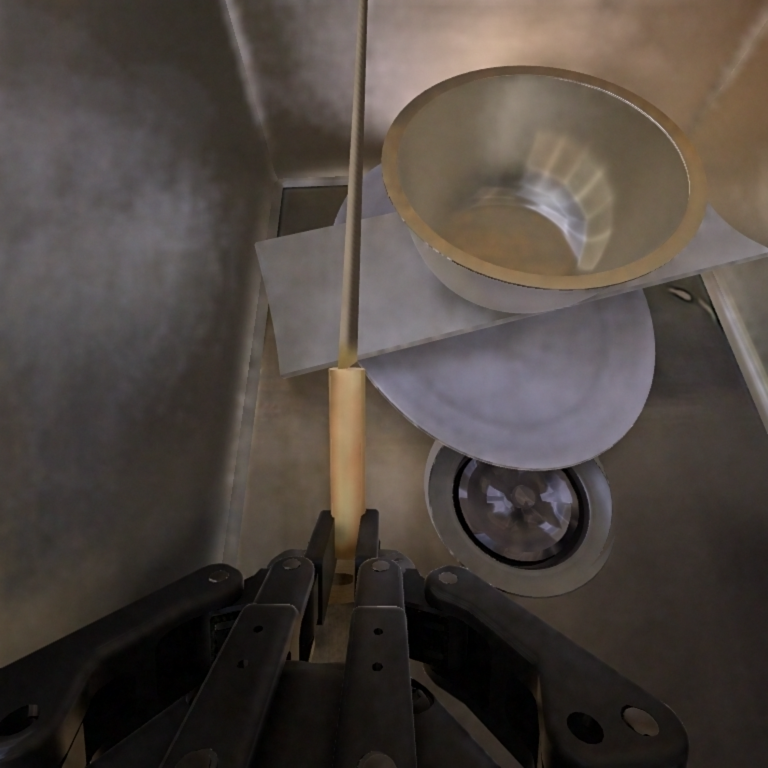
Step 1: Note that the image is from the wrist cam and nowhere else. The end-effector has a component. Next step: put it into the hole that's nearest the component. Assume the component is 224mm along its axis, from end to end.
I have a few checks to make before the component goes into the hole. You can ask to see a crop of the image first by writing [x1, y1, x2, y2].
[250, 430, 460, 640]
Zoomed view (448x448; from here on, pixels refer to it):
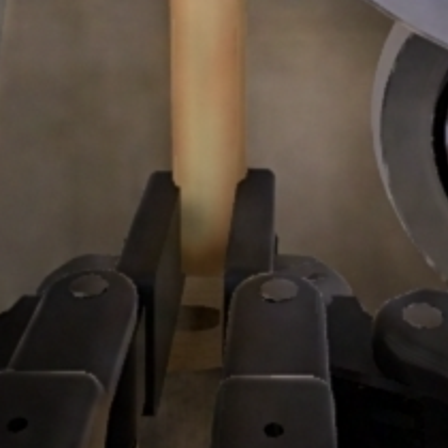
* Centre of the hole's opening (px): (181, 317)
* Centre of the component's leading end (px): (210, 260)
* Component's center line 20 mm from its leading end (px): (212, 155)
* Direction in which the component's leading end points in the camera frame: [-0.03, 0.99, 0.15]
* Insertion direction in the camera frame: [0.00, 1.00, -0.09]
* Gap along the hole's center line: 1.08 cm
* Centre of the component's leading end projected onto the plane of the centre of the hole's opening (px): (210, 323)

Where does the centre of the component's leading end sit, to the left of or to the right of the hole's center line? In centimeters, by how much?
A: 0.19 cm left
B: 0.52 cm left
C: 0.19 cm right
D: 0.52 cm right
D

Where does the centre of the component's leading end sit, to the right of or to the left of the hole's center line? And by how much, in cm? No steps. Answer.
0.52 cm right

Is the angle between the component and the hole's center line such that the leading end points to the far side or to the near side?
Far side

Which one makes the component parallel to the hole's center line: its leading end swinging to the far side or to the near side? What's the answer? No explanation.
Near side
